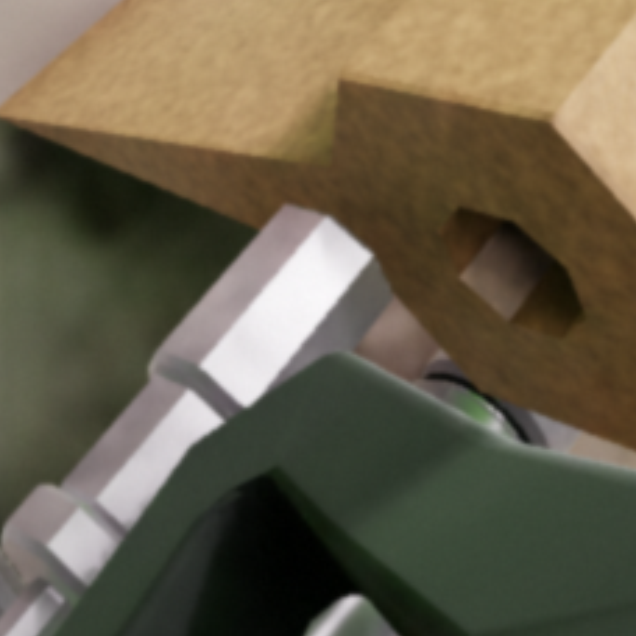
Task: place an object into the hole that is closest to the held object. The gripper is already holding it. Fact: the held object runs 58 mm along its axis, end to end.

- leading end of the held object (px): (336, 255)
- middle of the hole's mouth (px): (510, 273)
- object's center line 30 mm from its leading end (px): (91, 552)
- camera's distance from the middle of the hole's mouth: 12.4 cm
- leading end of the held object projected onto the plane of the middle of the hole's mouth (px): (374, 211)

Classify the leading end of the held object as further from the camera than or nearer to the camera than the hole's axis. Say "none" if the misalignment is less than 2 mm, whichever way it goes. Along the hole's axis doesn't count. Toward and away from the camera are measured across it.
further

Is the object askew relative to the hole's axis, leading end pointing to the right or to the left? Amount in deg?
left, 1 degree
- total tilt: 1 degree
